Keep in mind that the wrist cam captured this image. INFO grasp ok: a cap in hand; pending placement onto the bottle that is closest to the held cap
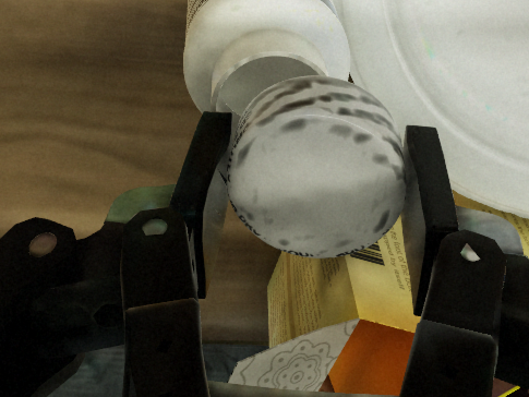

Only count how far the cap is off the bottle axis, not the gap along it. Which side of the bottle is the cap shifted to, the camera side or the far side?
The far side, 4 mm.
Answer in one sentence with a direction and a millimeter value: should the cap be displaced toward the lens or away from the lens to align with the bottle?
It should be displaced 4 mm toward the lens.
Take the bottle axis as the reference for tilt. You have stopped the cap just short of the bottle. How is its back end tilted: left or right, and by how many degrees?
Left, 10°
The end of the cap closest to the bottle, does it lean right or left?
It leans right.
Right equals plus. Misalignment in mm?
9 mm
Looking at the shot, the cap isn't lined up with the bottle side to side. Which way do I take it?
Left
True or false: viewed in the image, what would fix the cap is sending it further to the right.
False
